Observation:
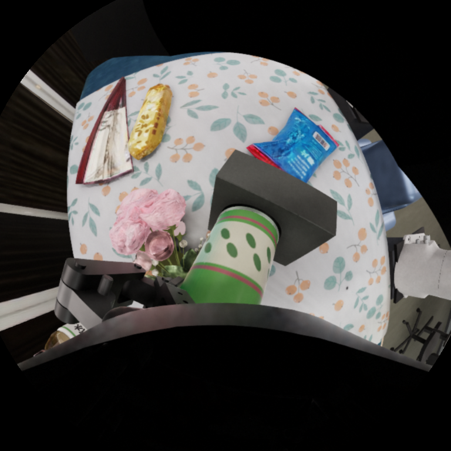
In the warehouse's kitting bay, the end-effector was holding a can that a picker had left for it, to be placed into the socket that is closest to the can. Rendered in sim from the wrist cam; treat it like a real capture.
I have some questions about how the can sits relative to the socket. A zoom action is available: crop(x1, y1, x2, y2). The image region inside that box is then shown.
crop(130, 140, 310, 320)
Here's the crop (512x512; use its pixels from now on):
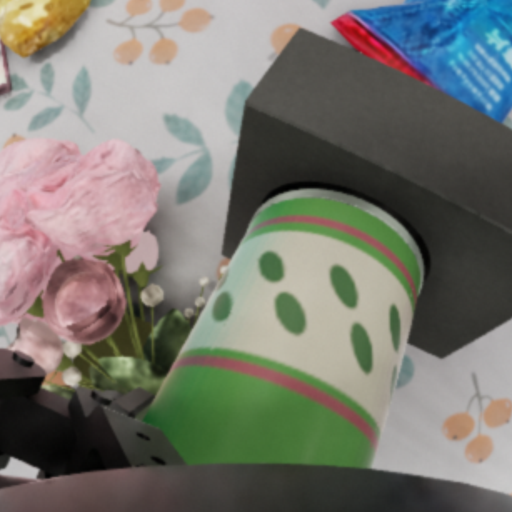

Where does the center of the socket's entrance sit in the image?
(342, 245)

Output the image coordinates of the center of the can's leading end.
(334, 259)

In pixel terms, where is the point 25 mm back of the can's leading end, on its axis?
(312, 313)

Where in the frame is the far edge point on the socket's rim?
(325, 283)

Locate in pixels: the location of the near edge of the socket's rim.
(364, 193)

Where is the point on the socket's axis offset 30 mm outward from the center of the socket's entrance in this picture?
(313, 311)

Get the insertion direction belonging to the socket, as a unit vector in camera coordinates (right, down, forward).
[0.41, -0.78, 0.47]

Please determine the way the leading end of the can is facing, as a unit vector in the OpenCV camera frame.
[0.36, -0.70, 0.61]

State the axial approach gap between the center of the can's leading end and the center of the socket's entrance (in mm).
10.3

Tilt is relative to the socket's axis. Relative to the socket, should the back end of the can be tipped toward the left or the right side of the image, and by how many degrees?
Toward the left side, 2 degrees

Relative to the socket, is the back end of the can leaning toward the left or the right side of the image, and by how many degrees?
Toward the right side, 2 degrees

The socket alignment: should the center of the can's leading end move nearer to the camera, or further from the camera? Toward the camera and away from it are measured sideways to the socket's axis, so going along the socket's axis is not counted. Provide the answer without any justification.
further

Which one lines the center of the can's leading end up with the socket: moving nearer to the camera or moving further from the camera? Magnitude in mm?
5.6 mm further

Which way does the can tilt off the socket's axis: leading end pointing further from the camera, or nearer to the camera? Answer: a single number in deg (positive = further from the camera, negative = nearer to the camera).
9
